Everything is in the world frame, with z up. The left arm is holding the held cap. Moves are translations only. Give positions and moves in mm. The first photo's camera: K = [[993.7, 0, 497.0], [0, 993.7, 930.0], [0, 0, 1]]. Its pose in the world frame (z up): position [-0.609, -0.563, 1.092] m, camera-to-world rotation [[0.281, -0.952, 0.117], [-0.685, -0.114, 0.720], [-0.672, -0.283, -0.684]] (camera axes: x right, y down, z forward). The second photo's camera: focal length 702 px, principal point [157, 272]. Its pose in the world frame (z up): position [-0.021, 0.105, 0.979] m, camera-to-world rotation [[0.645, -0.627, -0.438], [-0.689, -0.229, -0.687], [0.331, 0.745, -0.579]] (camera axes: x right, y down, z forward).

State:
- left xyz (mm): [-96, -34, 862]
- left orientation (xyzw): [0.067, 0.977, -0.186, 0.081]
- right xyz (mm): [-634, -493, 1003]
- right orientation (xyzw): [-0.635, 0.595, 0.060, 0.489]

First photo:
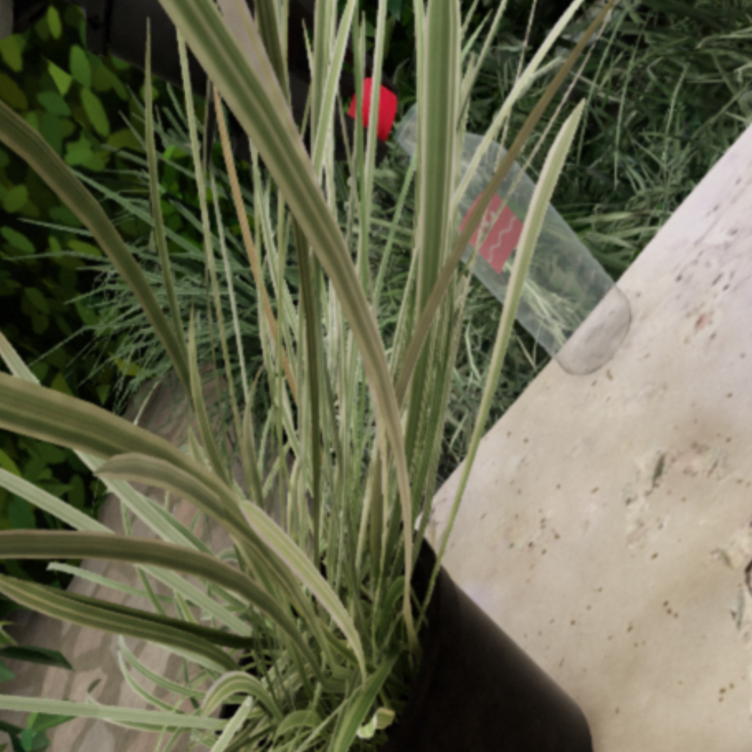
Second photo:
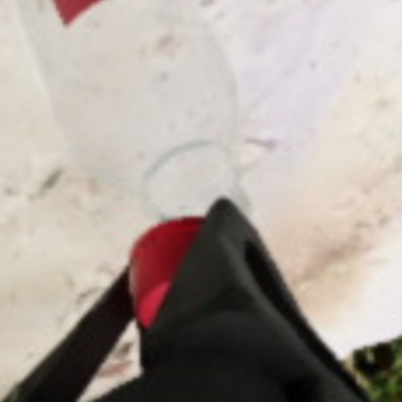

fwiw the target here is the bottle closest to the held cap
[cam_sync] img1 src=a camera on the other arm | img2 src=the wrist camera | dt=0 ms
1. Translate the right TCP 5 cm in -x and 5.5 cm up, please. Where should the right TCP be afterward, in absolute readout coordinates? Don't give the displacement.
[-684, -493, 1058]
